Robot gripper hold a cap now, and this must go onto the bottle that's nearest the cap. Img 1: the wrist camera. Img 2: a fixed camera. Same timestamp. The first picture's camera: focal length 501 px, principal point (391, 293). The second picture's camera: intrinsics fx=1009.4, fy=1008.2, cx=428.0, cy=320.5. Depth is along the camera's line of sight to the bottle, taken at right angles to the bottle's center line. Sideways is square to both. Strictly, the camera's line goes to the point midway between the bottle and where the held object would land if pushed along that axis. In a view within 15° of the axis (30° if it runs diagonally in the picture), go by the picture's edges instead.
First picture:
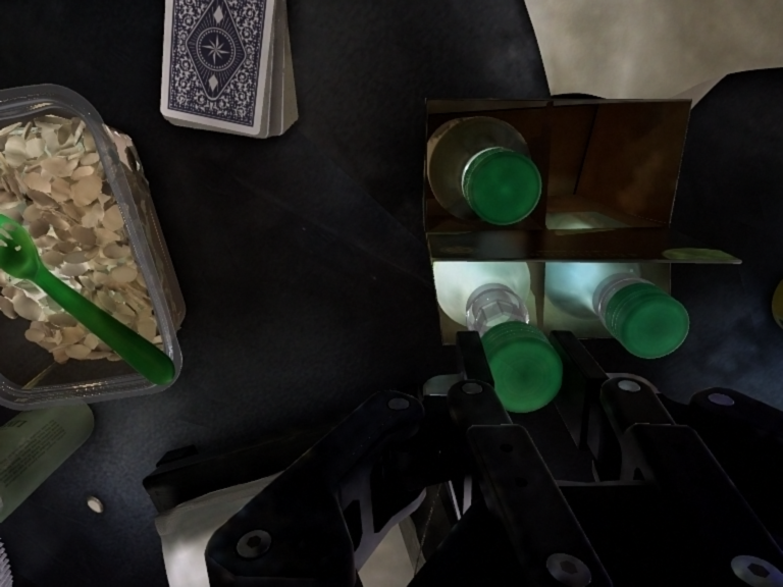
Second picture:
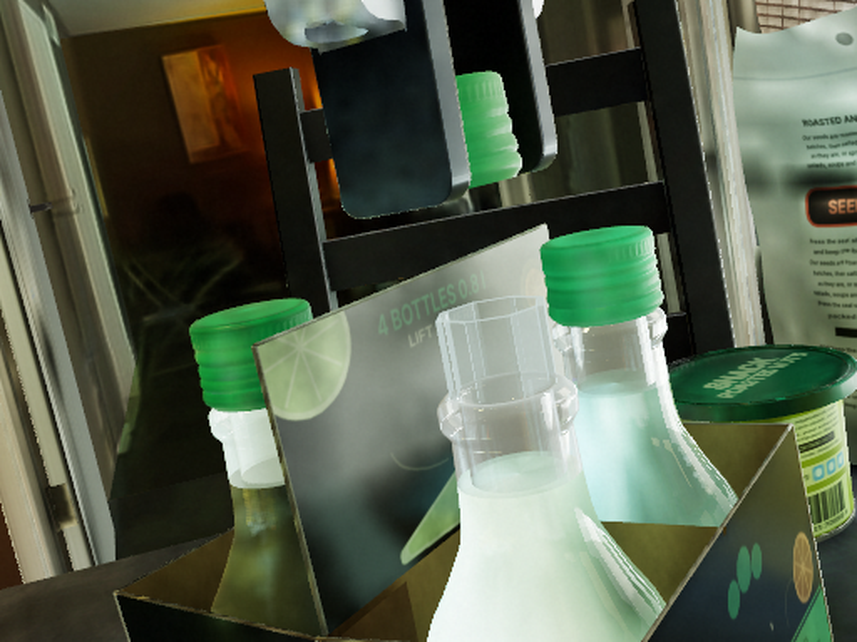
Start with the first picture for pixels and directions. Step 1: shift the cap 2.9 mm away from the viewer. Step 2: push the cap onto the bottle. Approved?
Not yet. Tilt the cap's back end 2° to the left and 4° away from the viewer, pivoting on its leading end. Then make that move, and guide it straight on.
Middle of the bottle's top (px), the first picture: (504, 336)
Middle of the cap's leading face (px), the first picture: (511, 355)
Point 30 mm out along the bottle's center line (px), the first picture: (520, 374)
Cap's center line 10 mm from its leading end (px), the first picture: (517, 366)
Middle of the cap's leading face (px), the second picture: (452, 191)
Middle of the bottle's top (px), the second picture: (490, 308)
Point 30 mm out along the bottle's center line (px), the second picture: (460, 138)
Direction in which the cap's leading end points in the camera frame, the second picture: [0.23, 0.96, 0.14]
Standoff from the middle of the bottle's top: 21.3 mm
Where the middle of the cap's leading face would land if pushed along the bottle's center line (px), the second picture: (473, 311)
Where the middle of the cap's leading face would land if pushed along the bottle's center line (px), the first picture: (500, 330)
